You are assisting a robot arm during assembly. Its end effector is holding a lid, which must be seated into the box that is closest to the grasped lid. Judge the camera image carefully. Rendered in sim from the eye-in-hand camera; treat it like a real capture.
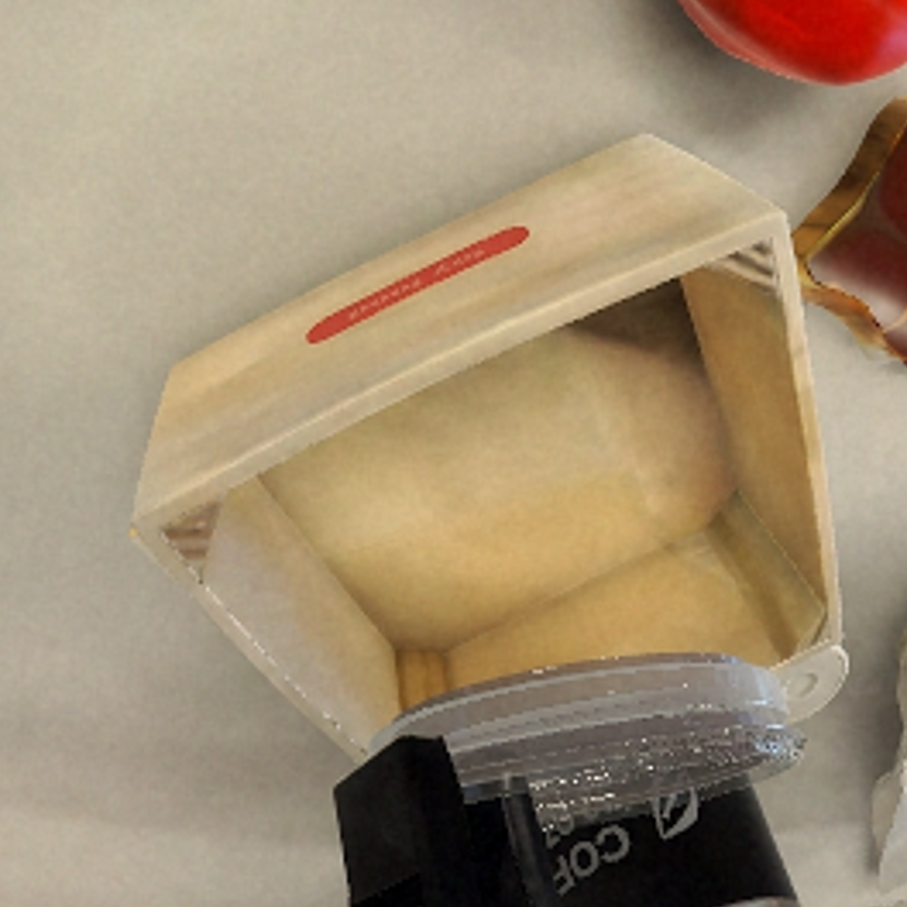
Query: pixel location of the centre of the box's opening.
(565, 599)
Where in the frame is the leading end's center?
(573, 713)
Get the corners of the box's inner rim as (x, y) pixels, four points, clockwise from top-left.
(155, 524), (766, 235), (831, 638), (435, 819)
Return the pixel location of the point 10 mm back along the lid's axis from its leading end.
(581, 765)
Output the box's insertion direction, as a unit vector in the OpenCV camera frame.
[-0.26, -0.57, 0.78]
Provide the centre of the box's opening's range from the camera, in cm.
17.4 cm
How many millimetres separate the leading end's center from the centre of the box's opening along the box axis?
34.2 mm
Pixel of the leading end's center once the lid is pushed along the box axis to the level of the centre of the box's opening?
(527, 591)
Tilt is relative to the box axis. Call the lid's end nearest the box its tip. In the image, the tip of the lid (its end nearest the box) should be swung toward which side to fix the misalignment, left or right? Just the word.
left
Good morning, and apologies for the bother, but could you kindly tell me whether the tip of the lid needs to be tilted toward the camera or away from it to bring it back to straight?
Away
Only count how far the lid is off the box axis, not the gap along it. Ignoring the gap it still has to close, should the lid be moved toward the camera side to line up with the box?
No
